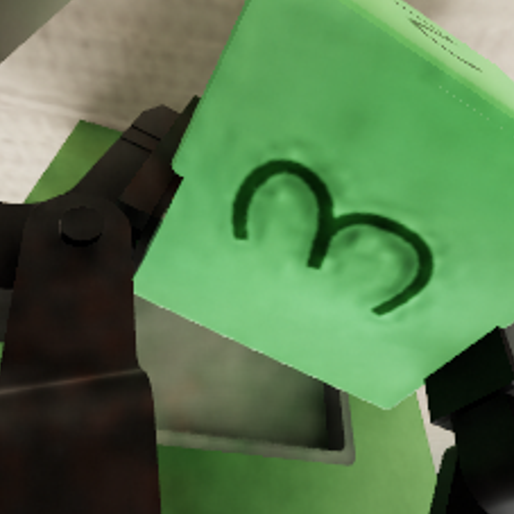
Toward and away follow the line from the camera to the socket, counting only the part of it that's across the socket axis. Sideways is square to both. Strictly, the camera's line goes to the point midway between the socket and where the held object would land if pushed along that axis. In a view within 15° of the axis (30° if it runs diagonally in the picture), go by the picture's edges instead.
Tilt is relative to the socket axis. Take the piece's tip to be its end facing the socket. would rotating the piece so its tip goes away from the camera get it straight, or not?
yes

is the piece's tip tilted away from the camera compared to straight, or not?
no

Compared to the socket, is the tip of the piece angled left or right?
Left.

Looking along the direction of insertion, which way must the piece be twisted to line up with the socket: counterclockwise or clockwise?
counterclockwise

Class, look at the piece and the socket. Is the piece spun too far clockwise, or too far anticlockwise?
clockwise

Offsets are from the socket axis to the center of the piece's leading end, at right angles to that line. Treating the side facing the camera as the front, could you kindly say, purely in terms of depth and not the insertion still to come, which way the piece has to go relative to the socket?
Toward the front

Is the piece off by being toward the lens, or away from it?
Away from the lens, 5.7 mm.

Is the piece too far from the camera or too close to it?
Too far from the camera, by 5.7 mm.
